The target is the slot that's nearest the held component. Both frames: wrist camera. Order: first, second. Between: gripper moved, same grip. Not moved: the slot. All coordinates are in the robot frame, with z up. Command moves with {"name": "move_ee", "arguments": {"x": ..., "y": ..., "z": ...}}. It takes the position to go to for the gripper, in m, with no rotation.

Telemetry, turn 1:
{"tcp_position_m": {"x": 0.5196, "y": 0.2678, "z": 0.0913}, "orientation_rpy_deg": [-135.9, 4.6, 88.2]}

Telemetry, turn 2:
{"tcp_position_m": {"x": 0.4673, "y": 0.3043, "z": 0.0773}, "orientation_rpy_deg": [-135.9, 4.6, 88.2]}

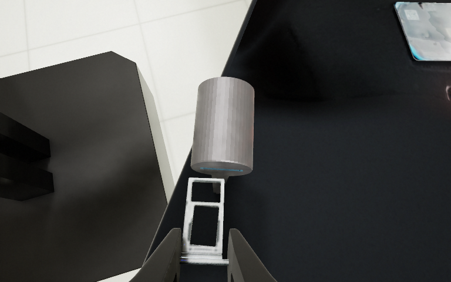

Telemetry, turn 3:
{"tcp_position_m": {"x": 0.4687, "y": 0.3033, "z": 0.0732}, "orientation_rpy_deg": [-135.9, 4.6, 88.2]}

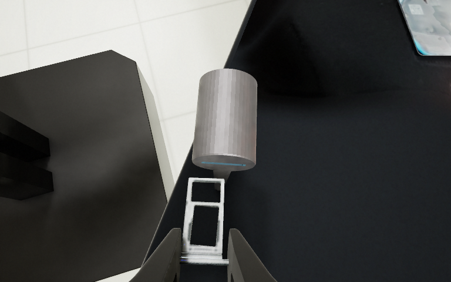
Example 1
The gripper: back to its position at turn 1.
{"name": "move_ee", "arguments": {"x": 0.5196, "y": 0.2678, "z": 0.0913}}
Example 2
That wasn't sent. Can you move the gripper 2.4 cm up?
{"name": "move_ee", "arguments": {"x": 0.4687, "y": 0.3033, "z": 0.0972}}
